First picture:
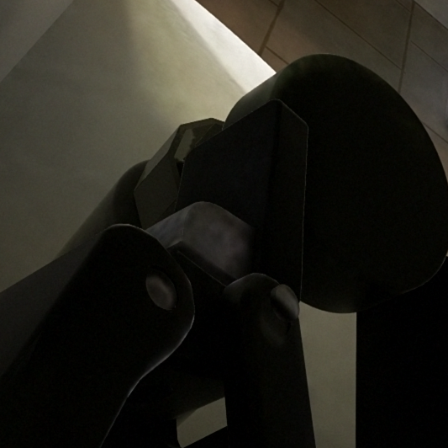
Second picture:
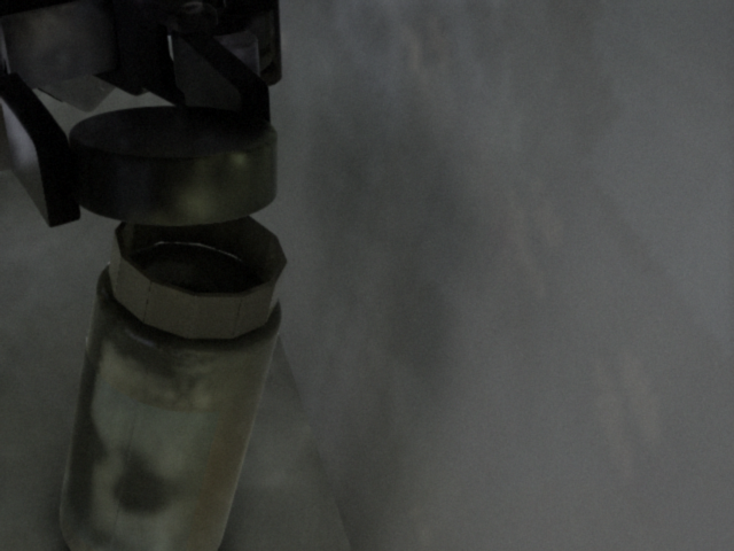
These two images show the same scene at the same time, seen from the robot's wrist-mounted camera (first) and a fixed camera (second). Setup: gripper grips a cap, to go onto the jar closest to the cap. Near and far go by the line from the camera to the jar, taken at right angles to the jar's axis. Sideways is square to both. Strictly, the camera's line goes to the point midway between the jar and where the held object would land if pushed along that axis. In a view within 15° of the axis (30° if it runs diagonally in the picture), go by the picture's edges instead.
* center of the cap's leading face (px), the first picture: [314, 197]
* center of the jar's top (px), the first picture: [255, 196]
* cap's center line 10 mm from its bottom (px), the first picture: [351, 176]
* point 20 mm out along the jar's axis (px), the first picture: [321, 128]
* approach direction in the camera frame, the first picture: [-0.64, 0.60, 0.48]
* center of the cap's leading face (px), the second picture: [176, 193]
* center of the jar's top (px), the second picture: [202, 245]
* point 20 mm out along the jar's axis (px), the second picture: [218, 169]
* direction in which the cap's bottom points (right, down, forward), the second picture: [-0.04, 0.93, 0.38]
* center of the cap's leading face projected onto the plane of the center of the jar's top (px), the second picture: [169, 232]
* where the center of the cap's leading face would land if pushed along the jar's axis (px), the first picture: [279, 231]
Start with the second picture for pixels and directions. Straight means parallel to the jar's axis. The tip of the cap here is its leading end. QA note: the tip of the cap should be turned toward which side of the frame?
Left
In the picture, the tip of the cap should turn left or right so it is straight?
left
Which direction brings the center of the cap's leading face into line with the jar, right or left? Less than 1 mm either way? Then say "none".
right
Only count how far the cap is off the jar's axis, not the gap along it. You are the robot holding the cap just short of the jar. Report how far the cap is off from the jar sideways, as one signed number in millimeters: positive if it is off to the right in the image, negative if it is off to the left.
-7.8 mm
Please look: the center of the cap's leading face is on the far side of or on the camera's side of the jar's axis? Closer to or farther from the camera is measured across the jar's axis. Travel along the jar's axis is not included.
far side
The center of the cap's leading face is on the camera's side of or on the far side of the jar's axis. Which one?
far side
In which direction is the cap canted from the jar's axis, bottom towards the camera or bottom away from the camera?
towards
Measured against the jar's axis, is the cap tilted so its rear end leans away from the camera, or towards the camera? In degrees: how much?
away, 12°
